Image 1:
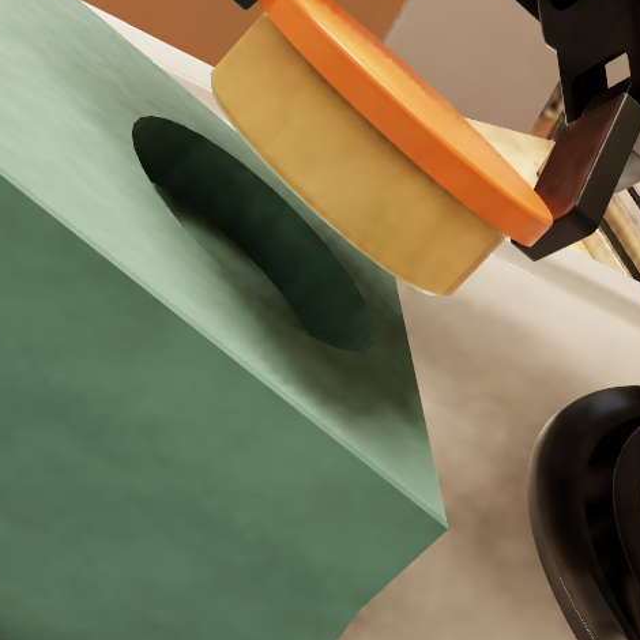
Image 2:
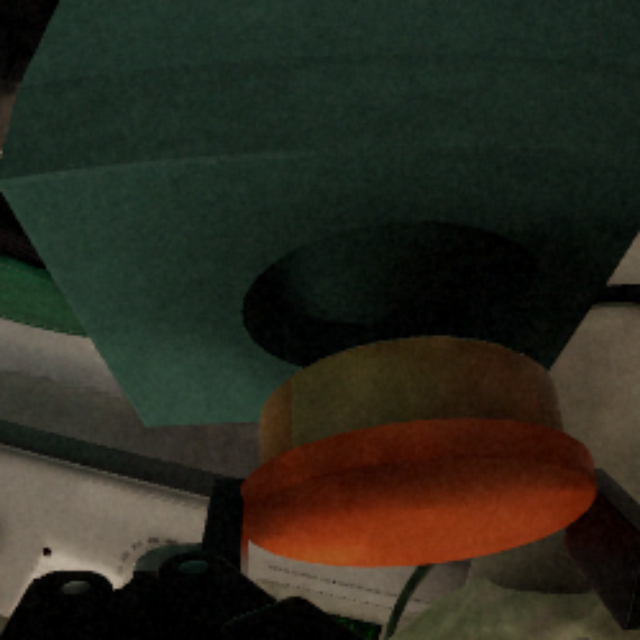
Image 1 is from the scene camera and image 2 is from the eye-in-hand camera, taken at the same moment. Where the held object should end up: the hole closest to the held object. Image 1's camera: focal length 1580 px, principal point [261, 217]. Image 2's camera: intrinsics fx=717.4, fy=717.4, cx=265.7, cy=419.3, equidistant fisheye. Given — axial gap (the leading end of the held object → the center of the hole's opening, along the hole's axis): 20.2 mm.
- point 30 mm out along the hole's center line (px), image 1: [350, 133]
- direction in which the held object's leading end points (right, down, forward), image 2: [-0.01, -0.90, 0.43]

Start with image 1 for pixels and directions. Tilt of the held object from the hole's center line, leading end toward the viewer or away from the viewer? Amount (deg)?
4° toward

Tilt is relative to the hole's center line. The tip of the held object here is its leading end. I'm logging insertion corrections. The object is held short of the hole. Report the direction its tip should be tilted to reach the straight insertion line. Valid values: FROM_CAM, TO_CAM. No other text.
FROM_CAM
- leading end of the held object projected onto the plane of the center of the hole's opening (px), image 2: [400, 332]
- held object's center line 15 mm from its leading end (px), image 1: [375, 135]
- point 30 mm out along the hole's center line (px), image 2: [410, 436]
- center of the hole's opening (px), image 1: [256, 230]

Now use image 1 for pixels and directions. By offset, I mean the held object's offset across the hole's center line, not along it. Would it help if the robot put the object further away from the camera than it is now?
Yes

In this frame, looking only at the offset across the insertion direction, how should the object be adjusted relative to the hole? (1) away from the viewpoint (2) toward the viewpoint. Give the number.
1
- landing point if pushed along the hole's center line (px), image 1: [262, 253]

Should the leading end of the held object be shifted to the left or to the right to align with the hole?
left

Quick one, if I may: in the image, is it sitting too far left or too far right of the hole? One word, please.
right
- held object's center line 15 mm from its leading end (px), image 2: [415, 471]
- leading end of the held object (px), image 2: [408, 410]
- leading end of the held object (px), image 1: [327, 187]

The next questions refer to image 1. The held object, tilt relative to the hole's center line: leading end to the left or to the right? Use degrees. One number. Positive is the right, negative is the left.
1
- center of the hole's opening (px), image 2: [397, 313]

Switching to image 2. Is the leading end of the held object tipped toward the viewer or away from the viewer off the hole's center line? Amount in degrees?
4° away

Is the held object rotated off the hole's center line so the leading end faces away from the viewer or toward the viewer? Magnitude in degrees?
4° away
